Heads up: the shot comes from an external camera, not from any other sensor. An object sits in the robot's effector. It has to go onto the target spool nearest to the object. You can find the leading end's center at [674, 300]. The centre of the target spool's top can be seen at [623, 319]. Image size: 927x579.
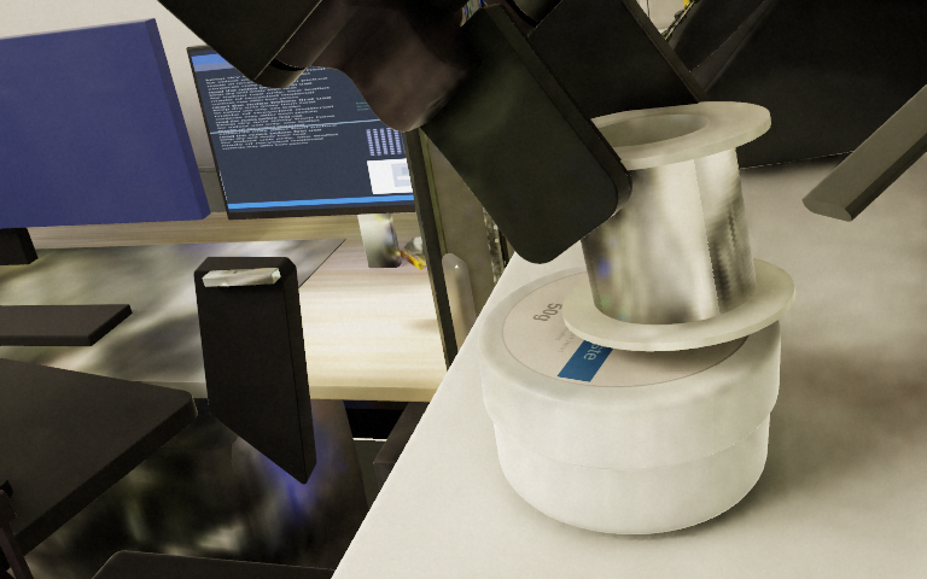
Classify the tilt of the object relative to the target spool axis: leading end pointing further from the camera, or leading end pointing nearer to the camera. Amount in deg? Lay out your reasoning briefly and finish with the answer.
Leading end at [674, 300]
30 mm back along its center line: [652, 142]
If it were straight, that would be at [664, 145]
The difference has a component of 5.0 px further from the camera
At about 1.75 px/mm, that's 5.0 / 1.75 = 2.9 mm
Its rear end leans asin(2.9 / 30) = 6° that way, so its leading end points nearer to the camera
So: nearer, 6 deg
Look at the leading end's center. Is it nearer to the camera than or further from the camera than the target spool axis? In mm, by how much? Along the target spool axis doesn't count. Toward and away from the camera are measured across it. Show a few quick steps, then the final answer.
Leading end at [674, 300], target spool at [623, 319]
Gap along the axis ≈ 4.0 mm
Pushed straight on, it lands at [676, 319]
Its miss has a component of 4.4 px nearer to the camera
Scale that way ≈ 2.48 px/mm
Offset = 4.4 / 2.48 = 1.8 mm
So: nearer, 1.8 mm
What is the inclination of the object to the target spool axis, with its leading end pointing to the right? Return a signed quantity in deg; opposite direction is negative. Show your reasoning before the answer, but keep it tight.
Leading end at [674, 300]
30 mm back along its center line: [652, 142]
If it were straight, that would be at [664, 145]
The difference has a component of 12.0 px to the left
At about 5.91 px/mm, that's 12.0 / 5.91 = 2.0 mm
Its rear end leans asin(2.0 / 30) = 4° that way, so its leading end points to the right
So: 4
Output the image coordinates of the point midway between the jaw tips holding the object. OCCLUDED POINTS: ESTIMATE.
[647, 194]
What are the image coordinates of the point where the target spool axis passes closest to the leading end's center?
[621, 300]
